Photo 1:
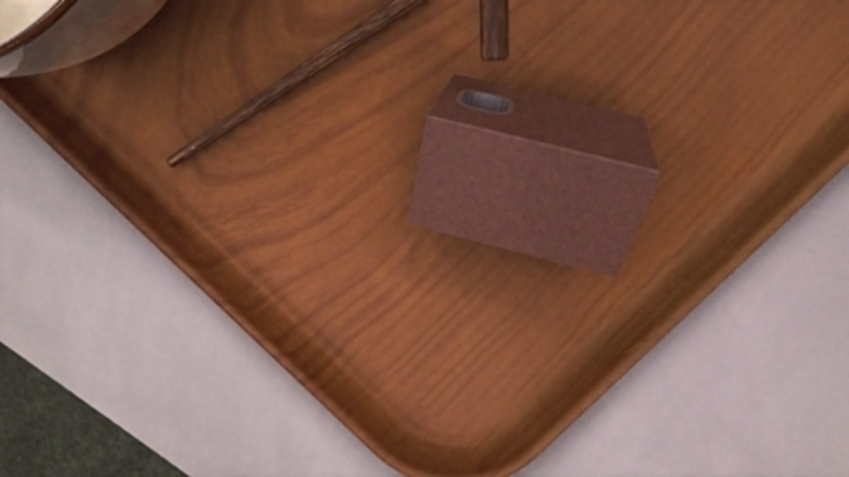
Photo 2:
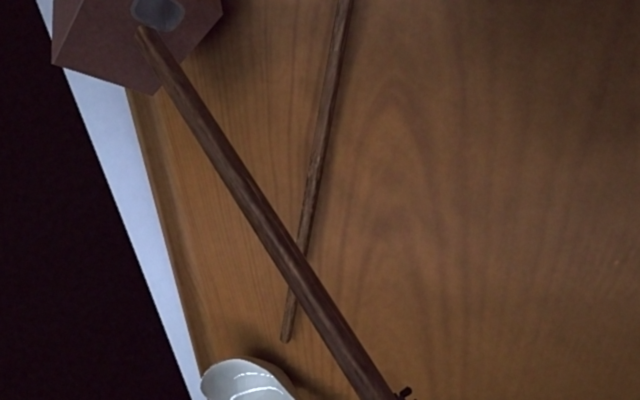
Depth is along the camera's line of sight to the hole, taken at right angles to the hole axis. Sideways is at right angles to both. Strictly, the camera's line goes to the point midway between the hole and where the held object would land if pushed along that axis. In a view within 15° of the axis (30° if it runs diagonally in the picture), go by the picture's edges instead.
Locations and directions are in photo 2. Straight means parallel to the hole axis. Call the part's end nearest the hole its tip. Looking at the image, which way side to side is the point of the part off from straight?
Left
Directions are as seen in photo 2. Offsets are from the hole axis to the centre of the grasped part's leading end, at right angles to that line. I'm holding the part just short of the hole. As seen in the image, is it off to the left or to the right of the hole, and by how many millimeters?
To the left, 4 mm
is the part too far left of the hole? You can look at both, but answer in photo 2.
yes
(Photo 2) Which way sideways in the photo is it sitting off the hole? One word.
left
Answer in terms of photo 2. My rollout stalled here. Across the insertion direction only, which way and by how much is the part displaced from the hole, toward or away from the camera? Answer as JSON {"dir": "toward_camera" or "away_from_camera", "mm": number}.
{"dir": "toward_camera", "mm": 2}
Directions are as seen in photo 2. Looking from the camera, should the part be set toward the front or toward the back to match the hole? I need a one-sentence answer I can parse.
It should be set toward the back.
